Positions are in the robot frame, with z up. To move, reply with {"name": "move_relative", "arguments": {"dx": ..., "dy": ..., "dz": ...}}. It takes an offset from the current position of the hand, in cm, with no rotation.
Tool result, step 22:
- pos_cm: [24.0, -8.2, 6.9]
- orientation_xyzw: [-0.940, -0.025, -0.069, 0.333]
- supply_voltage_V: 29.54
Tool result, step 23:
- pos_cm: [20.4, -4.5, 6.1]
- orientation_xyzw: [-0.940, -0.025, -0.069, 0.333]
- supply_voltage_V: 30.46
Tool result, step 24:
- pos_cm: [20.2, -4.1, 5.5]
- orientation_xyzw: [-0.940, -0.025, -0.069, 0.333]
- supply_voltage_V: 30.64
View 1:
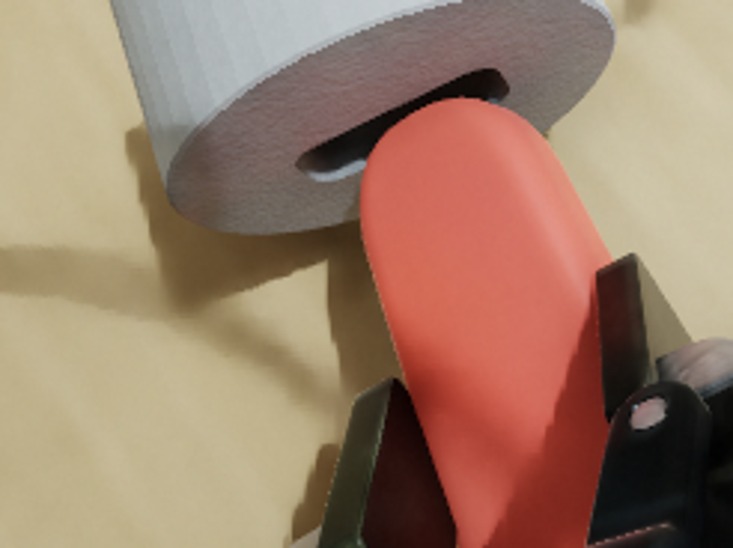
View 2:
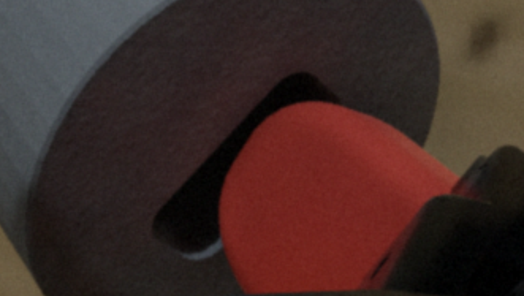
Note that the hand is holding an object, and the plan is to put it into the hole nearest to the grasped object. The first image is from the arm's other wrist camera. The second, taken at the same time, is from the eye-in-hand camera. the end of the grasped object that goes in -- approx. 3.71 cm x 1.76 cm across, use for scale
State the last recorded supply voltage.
30.64 V
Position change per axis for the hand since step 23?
[-0.2, 0.4, -0.6]
